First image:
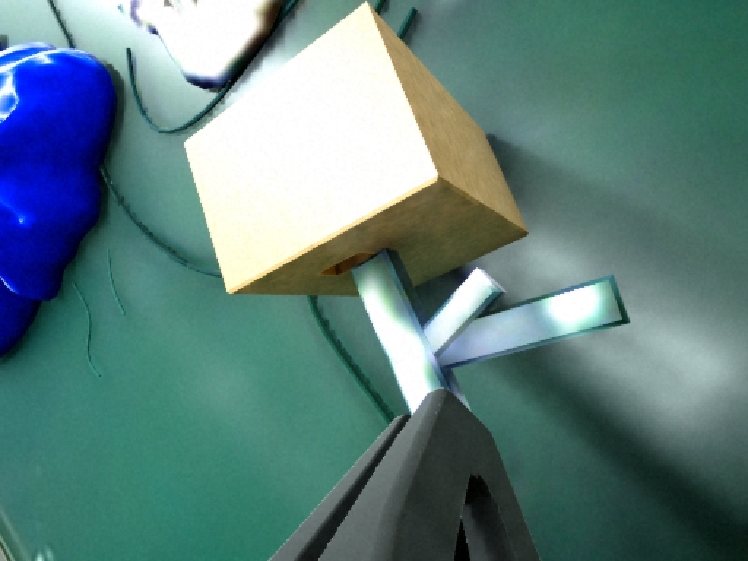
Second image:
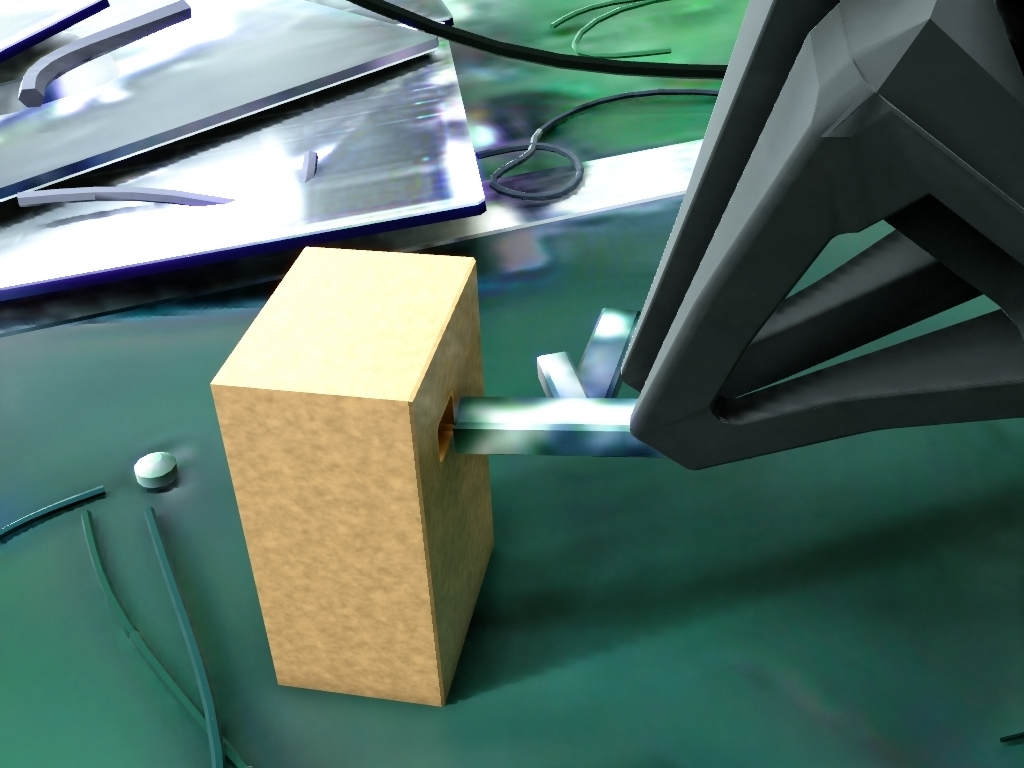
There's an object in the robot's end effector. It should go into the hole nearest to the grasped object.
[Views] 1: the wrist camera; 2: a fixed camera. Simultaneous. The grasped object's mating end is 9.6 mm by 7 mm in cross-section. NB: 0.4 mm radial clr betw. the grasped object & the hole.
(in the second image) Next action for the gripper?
Tilt the object's rear end 2° down in the image, pivoting on its leading end. Move the object 0.9 mm down in the image and 5.0 mm toward the camera. Then slide it straight in.
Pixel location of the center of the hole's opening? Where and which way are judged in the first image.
(348, 264)
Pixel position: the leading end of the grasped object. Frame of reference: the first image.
(373, 259)
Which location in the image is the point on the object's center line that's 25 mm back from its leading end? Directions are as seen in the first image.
(418, 376)
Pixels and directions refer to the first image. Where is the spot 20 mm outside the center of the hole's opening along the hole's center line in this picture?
(381, 358)
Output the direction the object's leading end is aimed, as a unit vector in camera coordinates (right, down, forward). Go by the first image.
[-0.34, -0.91, 0.25]
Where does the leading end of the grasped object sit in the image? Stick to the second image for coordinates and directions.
(456, 424)
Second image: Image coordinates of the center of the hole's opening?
(446, 428)
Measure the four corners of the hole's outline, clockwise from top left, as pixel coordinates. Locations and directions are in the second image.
(451, 393), (454, 428), (440, 465), (437, 428)
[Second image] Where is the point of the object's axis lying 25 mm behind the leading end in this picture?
(599, 431)
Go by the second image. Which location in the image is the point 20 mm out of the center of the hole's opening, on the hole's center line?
(561, 439)
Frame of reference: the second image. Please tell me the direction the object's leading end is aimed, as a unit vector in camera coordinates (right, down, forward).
[-0.98, -0.04, 0.17]
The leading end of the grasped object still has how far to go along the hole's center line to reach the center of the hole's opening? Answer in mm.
0.7 mm
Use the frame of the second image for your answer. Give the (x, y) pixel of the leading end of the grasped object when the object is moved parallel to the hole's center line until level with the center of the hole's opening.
(453, 424)
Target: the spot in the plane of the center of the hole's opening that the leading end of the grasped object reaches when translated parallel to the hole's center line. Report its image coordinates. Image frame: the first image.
(372, 256)
